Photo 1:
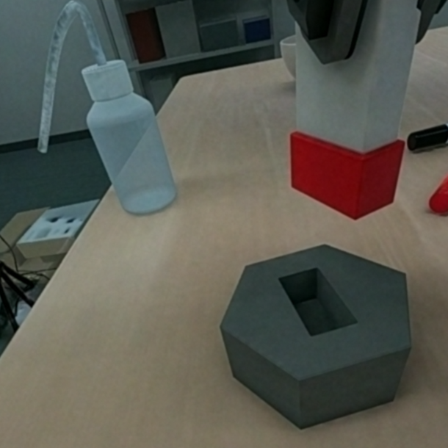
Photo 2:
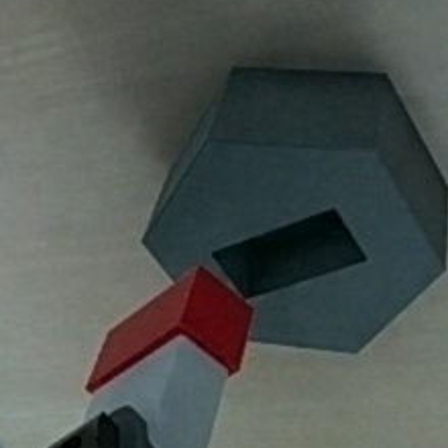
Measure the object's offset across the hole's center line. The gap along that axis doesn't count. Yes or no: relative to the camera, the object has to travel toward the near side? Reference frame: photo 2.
No

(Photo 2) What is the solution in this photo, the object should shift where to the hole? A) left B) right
B

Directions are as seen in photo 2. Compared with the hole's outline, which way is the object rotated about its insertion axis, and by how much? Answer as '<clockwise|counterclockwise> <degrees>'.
counterclockwise 15

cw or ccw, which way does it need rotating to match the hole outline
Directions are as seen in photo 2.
cw

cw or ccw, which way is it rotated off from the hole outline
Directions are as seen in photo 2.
ccw
